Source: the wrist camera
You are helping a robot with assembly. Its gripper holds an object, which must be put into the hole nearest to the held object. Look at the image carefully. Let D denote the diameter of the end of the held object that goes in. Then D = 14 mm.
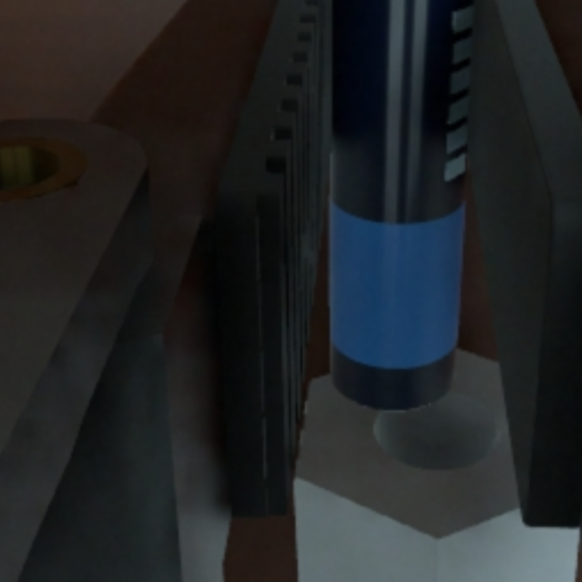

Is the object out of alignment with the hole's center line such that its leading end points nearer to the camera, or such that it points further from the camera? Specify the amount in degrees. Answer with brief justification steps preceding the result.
If it were straight, the object would be seen about 54° from end-on
It's seen about 54° from end-on
Its rear end leans 54 - 54 = 0°
Final answer: 0 degrees
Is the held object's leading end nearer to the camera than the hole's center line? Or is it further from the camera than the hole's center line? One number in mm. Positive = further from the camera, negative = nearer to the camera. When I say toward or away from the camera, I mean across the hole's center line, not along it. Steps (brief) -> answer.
Leading end at (392, 387), hole at (436, 428)
Gap along the axis ≈ 10.4 mm
Pushed straight in, it lands at (392, 459)
Its miss has a component of 32.6 px nearer to the camera
Scale that way ≈ 5.44 px/mm
Offset = 32.6 / 5.44 = 6.0 mm
Final answer: -6.0
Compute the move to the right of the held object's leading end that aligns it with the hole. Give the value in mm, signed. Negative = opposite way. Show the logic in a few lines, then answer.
Leading end at (392, 387), hole at (436, 428)
Gap along the axis ≈ 10.4 mm
Pushed straight in, it lands at (392, 459)
Its miss has a component of 44.2 px to the left
Scale that way ≈ 8.41 px/mm
Offset = 44.2 / 8.41 = 5.3 mm
Final answer: 5.3
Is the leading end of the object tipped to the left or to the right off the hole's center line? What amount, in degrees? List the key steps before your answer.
Leading end at (392, 387)
30 mm back along its center line: (398, 142)
If it were straight, that would be at (391, 144)
The difference has a component of 7.1 px to the right
At about 9.9 px/mm, that's 7.1 / 9.9 = 0.7 mm
Its rear end leans asin(0.7 / 30) = 1° that way, so its leading end points to the left
Final answer: 1 degree left
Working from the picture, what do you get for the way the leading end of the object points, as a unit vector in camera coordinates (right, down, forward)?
[-0.01, 0.90, 0.43]
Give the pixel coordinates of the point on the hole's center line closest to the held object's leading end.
(438, 357)
